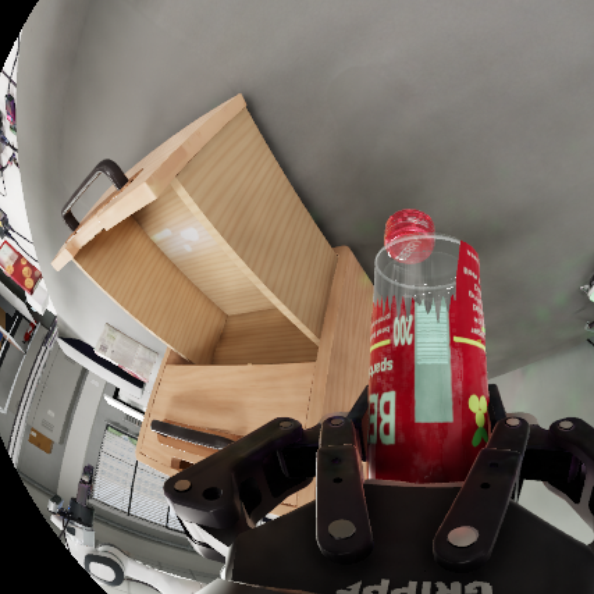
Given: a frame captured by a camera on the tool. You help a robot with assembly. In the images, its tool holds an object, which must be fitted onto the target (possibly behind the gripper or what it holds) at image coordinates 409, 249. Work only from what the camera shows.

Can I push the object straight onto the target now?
No. Tilt the object's rear end 11° toward the camera, pivoting on its leading end. Move the object 9 mm left. Then slide it straight on.
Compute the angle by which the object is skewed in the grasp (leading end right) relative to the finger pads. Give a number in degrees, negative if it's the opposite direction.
-1
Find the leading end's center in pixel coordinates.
(426, 258)
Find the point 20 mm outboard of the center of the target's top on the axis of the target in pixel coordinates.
(408, 278)
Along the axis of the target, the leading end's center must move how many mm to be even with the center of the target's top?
7 mm
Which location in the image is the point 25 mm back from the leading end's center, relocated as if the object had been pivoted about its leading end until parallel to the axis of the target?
(427, 297)
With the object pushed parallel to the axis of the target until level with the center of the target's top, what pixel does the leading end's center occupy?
(426, 249)
